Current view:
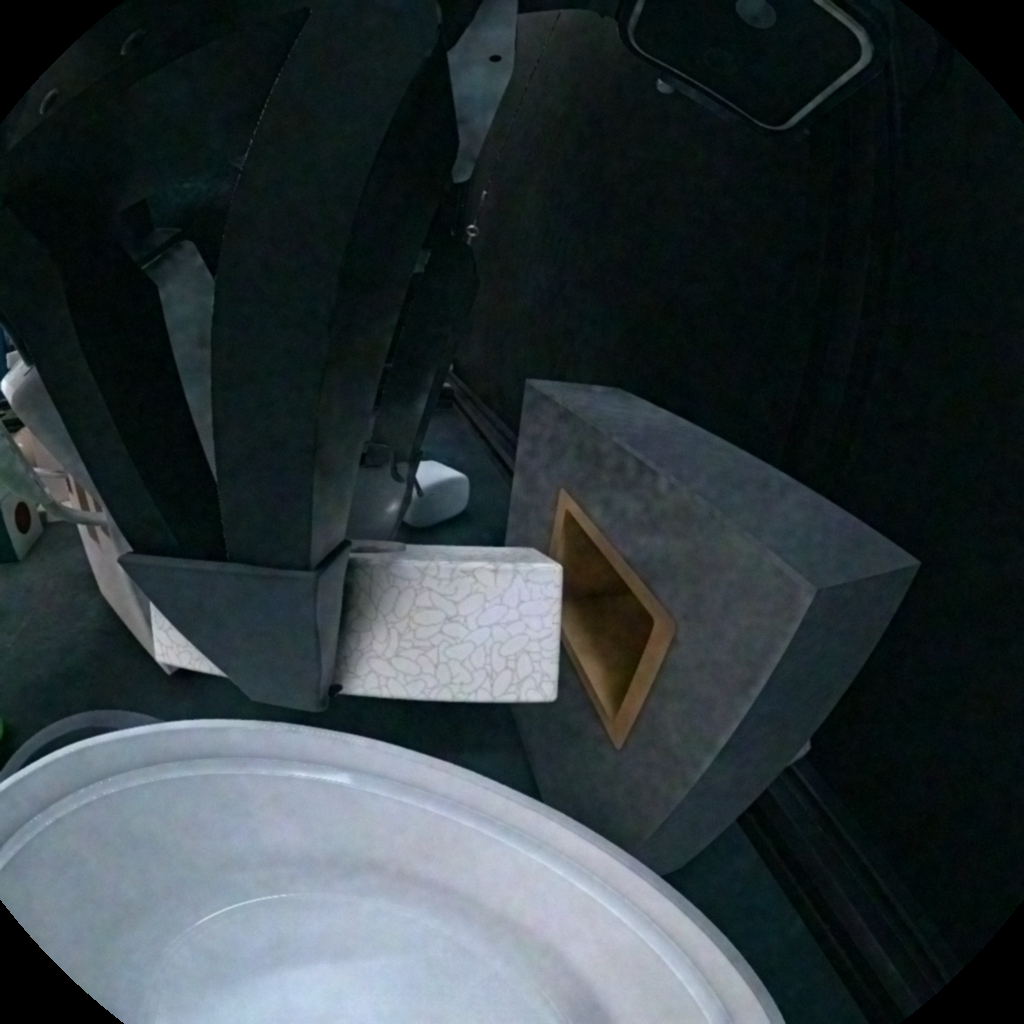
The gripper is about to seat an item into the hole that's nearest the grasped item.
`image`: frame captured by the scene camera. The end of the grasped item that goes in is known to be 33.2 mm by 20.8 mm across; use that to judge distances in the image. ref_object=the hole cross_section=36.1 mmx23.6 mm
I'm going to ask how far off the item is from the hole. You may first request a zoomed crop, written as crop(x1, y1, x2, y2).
crop(270, 350, 730, 810)
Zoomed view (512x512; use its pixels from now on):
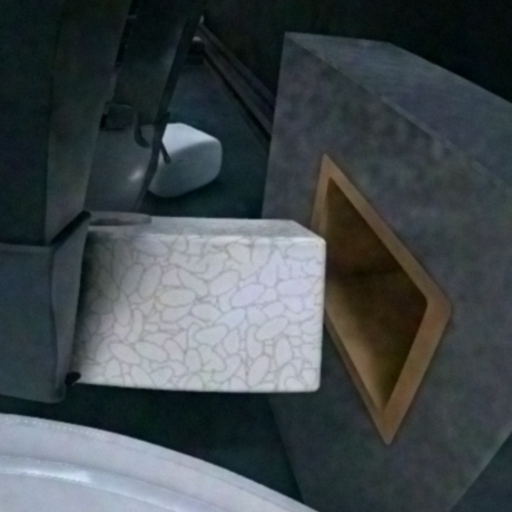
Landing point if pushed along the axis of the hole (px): [354, 287]
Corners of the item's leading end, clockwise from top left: [295, 219], [327, 238], [320, 394], [292, 325]
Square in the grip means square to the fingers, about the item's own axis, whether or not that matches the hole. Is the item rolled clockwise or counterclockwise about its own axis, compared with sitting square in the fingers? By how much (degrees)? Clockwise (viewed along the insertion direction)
Counterclockwise, 18°
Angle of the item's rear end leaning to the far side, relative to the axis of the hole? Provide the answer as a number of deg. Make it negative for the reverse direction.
11
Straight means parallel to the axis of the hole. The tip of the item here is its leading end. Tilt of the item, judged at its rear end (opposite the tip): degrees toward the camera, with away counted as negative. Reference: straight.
-11°
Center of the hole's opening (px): [355, 288]
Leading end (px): [306, 291]
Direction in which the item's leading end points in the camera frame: [1.00, 0.03, 0.06]
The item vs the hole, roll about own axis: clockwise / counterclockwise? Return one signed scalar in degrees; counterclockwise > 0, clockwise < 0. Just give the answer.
27
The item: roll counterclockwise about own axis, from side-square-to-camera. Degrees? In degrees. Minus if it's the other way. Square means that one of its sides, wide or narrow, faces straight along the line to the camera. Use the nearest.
-12
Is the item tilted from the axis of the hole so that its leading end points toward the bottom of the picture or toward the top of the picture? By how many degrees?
Down, 5°
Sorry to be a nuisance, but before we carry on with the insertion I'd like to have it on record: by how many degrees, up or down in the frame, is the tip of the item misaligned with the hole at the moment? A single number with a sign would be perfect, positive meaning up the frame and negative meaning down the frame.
-5°
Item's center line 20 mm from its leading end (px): [179, 289]
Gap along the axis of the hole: 8.5 mm
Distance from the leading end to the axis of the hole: 0.2 mm
